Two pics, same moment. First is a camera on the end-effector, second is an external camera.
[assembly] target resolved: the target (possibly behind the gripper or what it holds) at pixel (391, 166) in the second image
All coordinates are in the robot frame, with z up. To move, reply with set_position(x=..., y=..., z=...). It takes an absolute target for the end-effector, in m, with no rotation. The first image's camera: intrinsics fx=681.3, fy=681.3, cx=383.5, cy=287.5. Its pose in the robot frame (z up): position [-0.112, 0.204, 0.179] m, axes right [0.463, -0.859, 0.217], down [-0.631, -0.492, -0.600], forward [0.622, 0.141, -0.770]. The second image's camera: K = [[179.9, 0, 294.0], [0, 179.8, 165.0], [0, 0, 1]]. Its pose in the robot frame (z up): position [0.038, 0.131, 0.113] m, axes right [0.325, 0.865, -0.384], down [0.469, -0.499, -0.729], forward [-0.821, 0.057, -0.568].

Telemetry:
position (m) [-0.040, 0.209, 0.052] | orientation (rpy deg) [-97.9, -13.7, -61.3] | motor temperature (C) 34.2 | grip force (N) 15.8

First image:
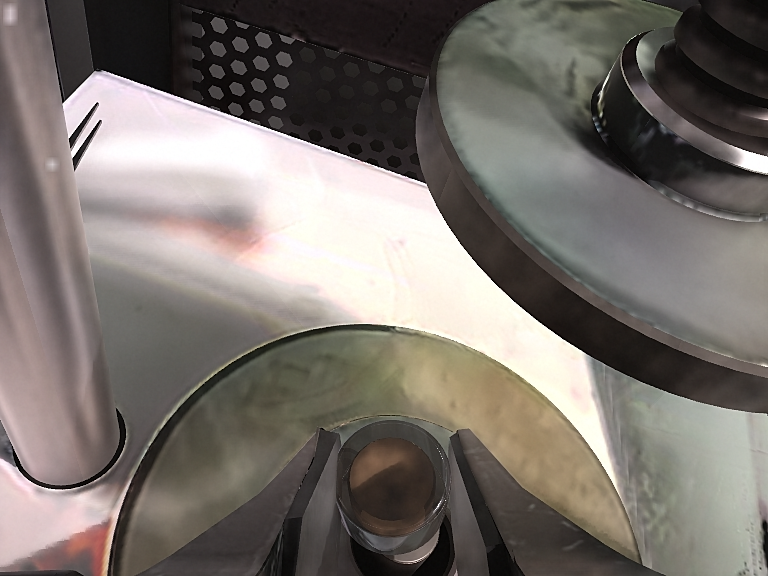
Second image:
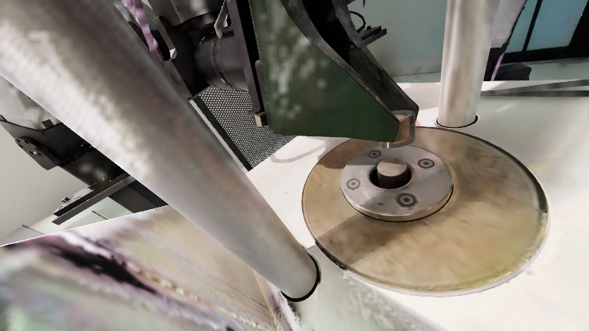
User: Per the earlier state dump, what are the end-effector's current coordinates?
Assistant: [-0.040, 0.209, 0.052]

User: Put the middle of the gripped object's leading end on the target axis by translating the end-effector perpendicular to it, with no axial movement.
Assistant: set_position(x=-0.037, y=0.203, z=0.052)

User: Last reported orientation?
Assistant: [-97.9, -13.7, -61.3]
